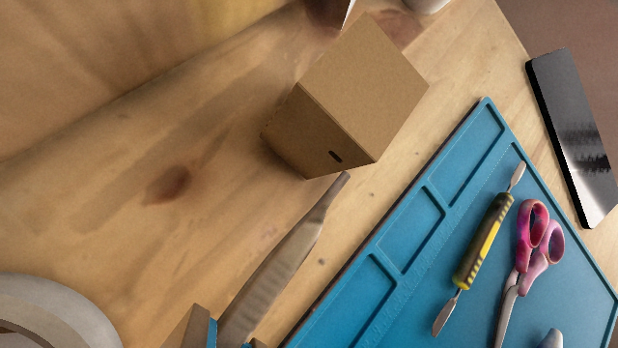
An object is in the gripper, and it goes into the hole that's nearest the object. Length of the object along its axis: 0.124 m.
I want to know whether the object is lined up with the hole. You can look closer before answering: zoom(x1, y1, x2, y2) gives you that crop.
zoom(260, 130, 370, 240)
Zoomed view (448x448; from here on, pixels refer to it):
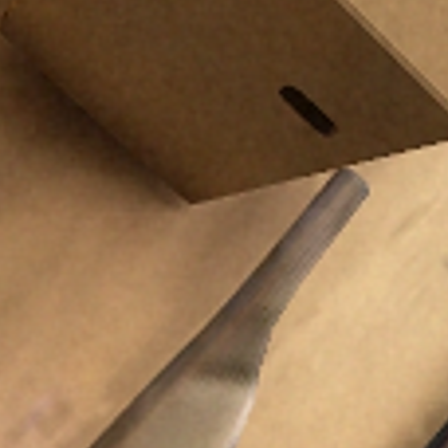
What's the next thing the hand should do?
Swing the object's rear end 7.3 degrees closer to the camera, pivoting on its leading end. Move the object 6.8 mm left and 3.5 mm farther from the camera. Then guide it straight in.
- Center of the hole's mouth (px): (308,111)
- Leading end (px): (357,174)
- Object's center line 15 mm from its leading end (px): (254,312)
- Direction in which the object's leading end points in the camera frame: [0.60, -0.77, 0.19]
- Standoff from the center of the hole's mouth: 3.7 mm
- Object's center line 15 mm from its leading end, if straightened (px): (259,310)
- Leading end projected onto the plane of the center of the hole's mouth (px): (380,143)
